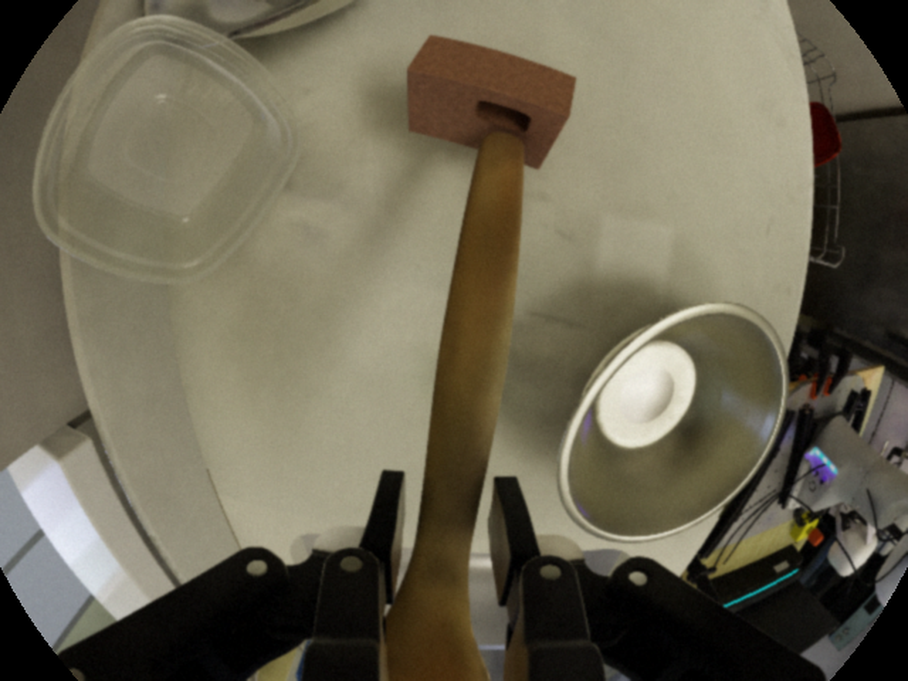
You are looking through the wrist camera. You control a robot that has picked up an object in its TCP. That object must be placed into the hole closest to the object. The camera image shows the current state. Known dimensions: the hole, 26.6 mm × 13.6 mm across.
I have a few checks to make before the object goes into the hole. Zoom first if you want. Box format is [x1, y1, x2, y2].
[370, 80, 580, 290]
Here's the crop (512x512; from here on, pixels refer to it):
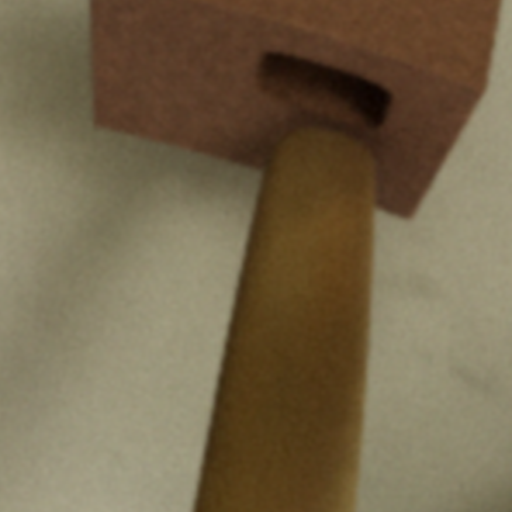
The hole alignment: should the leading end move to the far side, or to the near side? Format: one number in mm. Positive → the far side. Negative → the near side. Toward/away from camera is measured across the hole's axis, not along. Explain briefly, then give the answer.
Leading end at (323, 145), hole at (321, 89)
Gap along the axis ≈ 3.6 mm
Pushed straight in, it lands at (327, 133)
Its miss has a component of 40.5 px to the far side
Scale that way ≈ 3.28 px/mm
Offset = 40.5 / 3.28 = 12.3 mm
So: -12.3
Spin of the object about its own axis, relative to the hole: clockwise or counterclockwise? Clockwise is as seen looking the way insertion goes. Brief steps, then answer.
Across its leading end, its midline runs from (286, 140) to (359, 151)
Matched to the hole, that would run from (287, 137) to (358, 154)
So it's rolled about 8° counterclockwise
So: Counterclockwise
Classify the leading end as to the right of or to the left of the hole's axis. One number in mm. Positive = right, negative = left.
3.8
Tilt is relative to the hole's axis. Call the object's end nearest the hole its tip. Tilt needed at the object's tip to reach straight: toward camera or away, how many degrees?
Toward, 9°
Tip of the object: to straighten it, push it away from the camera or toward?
Toward
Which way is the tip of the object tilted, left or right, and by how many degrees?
Left, 7 degrees
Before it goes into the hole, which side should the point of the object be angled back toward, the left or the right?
It should be angled back toward the right.
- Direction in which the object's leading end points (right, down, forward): [0.16, -0.95, 0.27]
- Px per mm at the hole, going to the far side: 3.4
